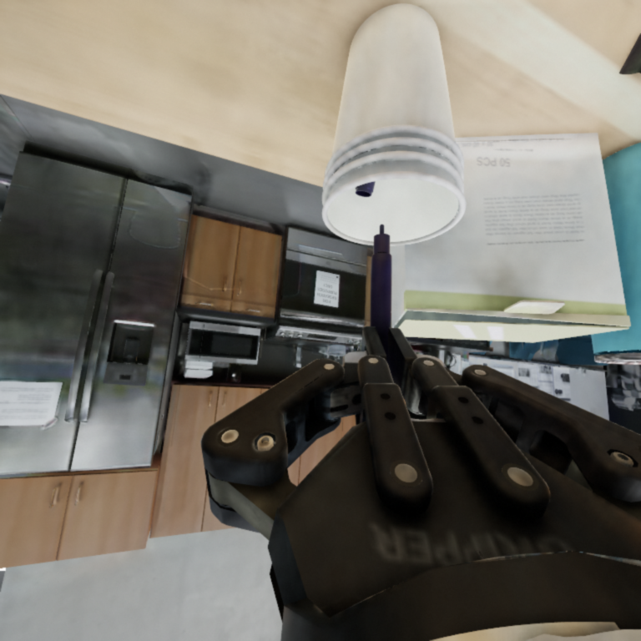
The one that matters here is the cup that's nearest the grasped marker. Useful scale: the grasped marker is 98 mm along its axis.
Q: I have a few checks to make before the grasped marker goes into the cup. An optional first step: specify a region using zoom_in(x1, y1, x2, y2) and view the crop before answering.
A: zoom_in(250, 80, 490, 320)
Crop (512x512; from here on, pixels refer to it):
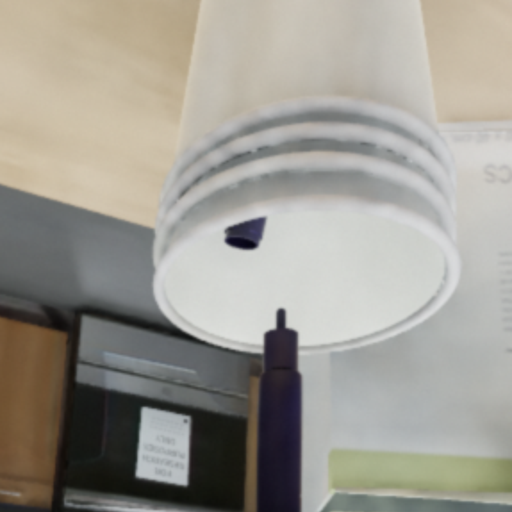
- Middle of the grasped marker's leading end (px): (281, 308)
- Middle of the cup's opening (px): (298, 296)
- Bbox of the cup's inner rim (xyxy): [163, 209, 446, 352]
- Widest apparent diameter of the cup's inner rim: 284 px
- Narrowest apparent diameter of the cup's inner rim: 140 px
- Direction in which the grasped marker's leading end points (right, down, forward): [0.03, -0.99, 0.10]
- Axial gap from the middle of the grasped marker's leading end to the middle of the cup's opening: 3.3 mm
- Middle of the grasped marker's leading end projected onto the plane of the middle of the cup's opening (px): (281, 296)
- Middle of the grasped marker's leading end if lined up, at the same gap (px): (298, 307)
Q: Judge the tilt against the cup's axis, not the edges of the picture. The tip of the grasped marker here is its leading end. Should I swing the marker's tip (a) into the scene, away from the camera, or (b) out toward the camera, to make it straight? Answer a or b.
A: a
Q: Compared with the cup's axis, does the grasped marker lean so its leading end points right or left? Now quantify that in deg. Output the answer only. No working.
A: 0 degrees
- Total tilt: 4 degrees
